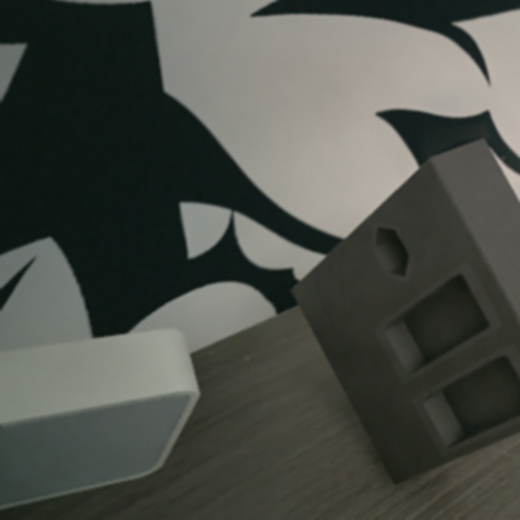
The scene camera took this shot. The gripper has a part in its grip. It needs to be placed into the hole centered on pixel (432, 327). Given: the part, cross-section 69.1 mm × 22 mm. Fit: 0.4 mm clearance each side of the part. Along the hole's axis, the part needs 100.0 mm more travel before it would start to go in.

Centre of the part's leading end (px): (173, 403)
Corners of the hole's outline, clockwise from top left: (382, 328), (460, 271), (490, 325), (407, 375)
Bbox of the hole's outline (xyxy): [382, 271, 490, 375]
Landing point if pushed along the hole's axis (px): (412, 289)

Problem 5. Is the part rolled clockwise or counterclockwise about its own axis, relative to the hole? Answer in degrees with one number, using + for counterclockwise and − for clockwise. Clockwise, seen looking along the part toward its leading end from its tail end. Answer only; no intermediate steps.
11

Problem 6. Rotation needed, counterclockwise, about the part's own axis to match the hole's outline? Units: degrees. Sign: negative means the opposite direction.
-11

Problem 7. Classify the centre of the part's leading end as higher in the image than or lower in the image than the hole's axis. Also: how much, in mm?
16.9 mm higher

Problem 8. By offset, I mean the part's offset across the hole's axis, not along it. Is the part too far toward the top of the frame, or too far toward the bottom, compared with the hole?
Too far toward the top

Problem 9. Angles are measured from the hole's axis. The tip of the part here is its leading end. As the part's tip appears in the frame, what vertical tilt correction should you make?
Tip tilted up

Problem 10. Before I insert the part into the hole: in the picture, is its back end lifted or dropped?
Lifted

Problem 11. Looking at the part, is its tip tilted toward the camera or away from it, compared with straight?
toward

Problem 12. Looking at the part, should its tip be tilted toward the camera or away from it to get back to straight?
away
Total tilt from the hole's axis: 16°
